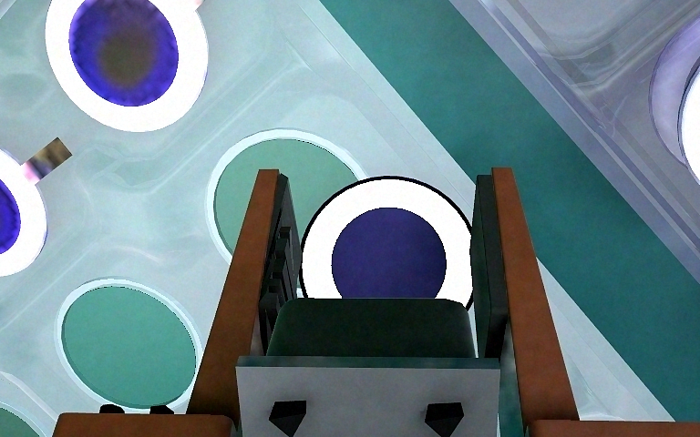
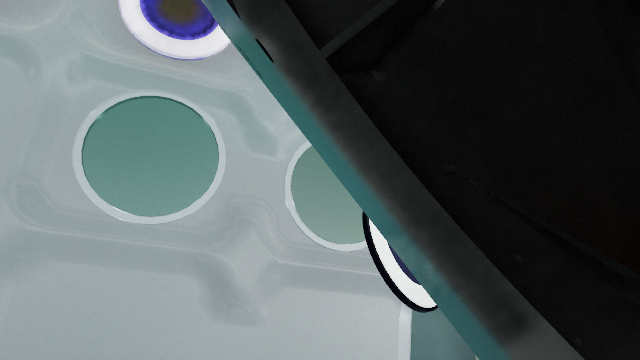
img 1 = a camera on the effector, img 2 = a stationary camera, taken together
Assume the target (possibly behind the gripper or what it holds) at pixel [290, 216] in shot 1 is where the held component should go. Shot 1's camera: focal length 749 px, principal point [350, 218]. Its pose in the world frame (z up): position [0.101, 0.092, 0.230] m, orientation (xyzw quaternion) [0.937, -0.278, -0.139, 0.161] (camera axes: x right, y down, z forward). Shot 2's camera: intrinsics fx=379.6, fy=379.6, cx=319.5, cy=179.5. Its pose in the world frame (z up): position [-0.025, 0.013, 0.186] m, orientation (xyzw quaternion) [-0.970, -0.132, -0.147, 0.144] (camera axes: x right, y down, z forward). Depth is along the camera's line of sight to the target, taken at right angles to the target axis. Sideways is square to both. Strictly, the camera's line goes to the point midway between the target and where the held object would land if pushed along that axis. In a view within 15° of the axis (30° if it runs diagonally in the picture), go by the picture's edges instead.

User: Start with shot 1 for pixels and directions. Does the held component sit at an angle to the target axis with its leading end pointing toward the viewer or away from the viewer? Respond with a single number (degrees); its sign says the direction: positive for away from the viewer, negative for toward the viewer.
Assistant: 34
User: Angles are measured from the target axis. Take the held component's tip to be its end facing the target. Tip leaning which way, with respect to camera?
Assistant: Away from the camera.
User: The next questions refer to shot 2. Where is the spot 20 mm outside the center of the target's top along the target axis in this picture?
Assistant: [367, 176]
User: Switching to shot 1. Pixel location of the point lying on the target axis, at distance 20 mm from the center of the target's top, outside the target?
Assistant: [270, 248]
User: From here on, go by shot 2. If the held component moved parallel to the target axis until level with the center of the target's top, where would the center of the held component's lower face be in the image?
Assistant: [382, 252]
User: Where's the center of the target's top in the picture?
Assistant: [344, 189]
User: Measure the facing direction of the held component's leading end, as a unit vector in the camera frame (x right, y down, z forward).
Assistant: [-0.71, 0.47, 0.52]
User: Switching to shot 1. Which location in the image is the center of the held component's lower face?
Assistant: [388, 264]
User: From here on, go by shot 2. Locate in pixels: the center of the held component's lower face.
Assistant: [402, 249]
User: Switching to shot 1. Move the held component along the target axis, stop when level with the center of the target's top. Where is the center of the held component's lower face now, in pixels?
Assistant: [395, 239]
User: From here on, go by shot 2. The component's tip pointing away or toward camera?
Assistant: toward
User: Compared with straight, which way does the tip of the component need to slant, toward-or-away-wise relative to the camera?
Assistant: Away from the camera
